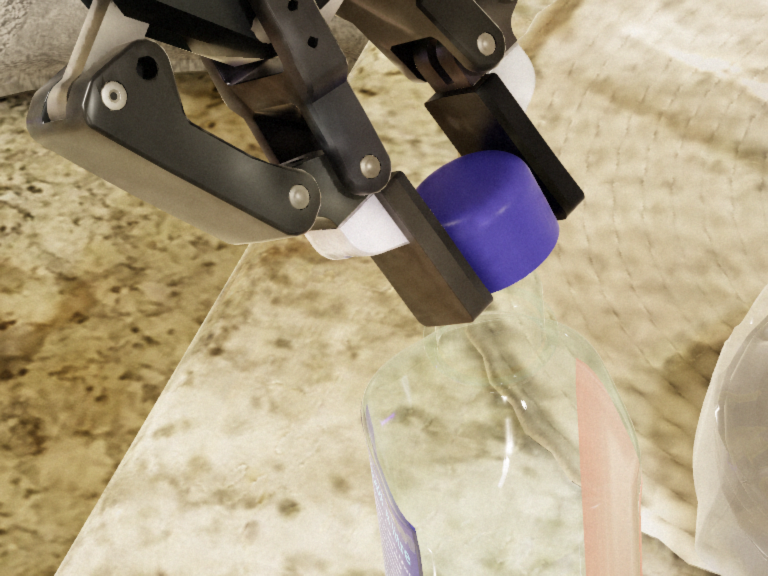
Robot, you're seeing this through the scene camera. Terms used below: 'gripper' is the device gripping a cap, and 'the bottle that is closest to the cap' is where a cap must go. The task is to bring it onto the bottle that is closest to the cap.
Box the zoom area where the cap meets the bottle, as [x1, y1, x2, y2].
[390, 160, 650, 420]
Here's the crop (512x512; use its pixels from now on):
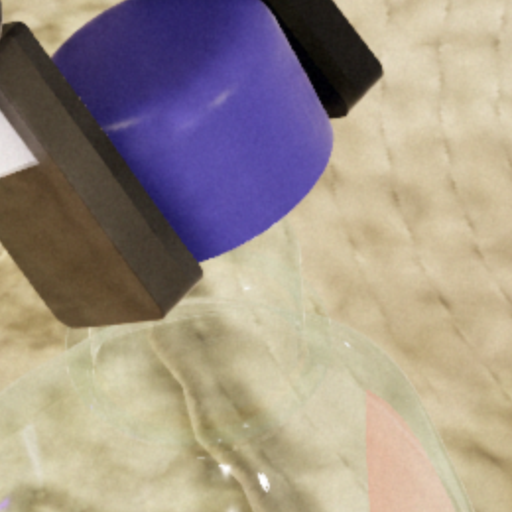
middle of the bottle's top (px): [191, 258]
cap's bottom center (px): [209, 184]
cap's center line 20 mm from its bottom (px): [138, 50]
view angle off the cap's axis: 59.0 degrees
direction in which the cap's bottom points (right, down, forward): [0.42, 0.75, 0.51]
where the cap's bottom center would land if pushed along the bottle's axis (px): [214, 241]
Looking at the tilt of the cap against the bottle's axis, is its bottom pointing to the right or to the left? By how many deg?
right, 19.7 degrees
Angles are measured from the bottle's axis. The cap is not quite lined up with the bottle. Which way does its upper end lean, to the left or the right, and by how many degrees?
To the left, 19.7°
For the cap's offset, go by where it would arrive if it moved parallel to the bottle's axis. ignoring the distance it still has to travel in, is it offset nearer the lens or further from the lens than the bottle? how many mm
further from the lens, 2.5 mm
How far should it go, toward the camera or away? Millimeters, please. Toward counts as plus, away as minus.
+2.5 mm
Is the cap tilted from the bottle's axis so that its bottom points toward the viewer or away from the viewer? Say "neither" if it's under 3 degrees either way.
toward
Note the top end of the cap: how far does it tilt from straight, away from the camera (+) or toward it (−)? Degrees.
11.2°
